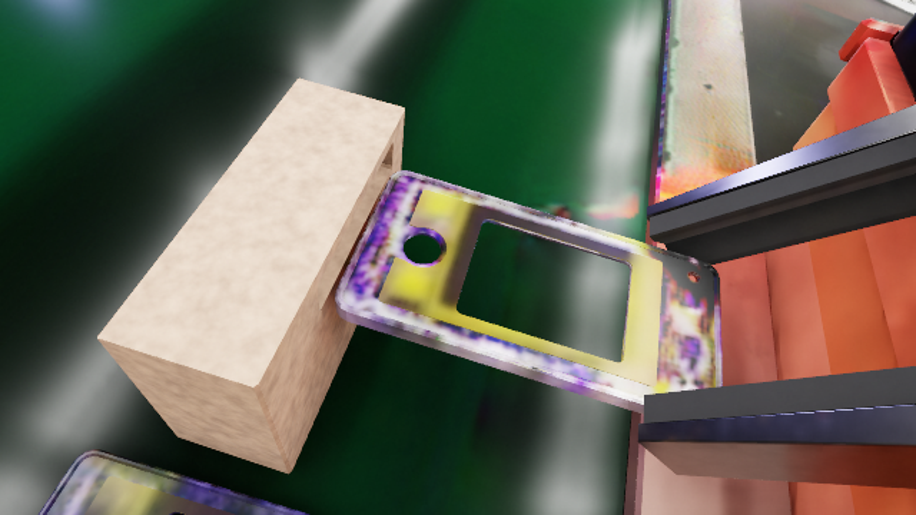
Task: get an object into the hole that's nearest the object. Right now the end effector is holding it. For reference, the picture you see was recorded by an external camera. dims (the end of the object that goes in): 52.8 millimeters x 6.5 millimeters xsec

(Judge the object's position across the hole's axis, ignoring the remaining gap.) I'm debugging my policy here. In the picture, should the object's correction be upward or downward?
Upward

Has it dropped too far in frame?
Yes

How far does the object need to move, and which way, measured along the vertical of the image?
3.9 mm toward the top

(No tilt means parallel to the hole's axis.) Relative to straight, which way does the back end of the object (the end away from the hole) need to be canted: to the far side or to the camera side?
Camera side

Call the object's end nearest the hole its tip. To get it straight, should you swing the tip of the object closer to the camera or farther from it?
farther
